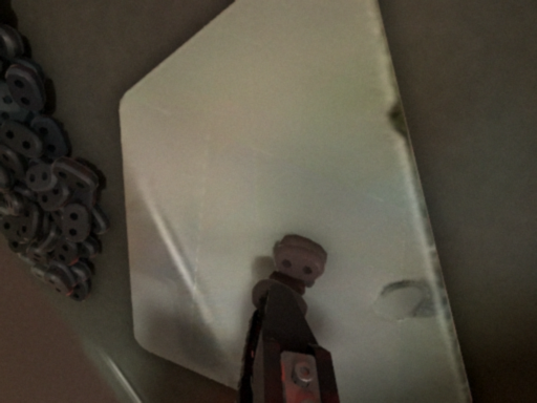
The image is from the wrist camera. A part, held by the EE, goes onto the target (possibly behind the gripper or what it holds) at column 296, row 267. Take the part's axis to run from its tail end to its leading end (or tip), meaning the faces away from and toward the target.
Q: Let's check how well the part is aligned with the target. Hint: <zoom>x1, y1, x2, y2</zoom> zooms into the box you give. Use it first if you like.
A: <zoom>230, 230, 340, 340</zoom>
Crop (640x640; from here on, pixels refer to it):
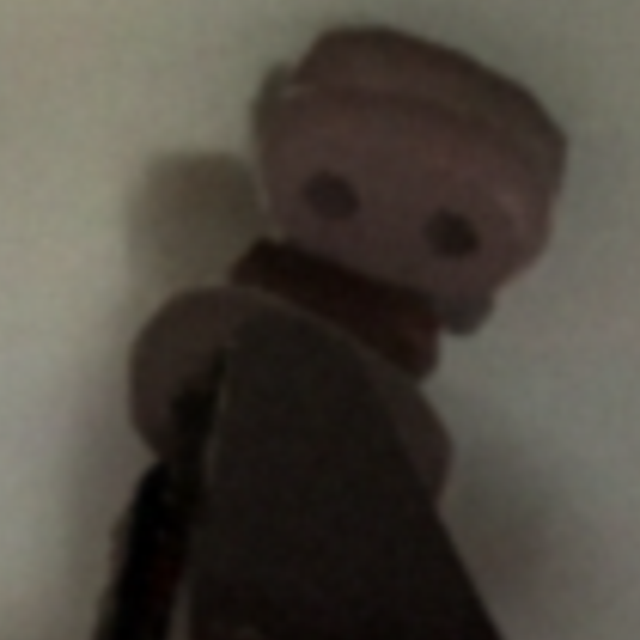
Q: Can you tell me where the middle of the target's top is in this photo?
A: (388, 215)
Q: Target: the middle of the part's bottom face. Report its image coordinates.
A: (309, 389)
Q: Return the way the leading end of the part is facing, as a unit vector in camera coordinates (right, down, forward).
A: [0.44, -0.40, 0.81]
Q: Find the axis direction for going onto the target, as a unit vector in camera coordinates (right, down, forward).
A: [0.35, -0.46, 0.82]
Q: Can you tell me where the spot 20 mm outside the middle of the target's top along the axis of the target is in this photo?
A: (298, 399)
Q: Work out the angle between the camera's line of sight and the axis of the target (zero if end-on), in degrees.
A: 41.1 degrees
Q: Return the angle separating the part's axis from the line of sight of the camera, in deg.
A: 45.0 degrees
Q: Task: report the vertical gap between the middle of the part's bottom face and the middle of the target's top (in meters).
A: 0.019 m
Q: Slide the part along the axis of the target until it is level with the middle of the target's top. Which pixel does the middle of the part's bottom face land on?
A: (391, 219)
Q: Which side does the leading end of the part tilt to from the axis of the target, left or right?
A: right
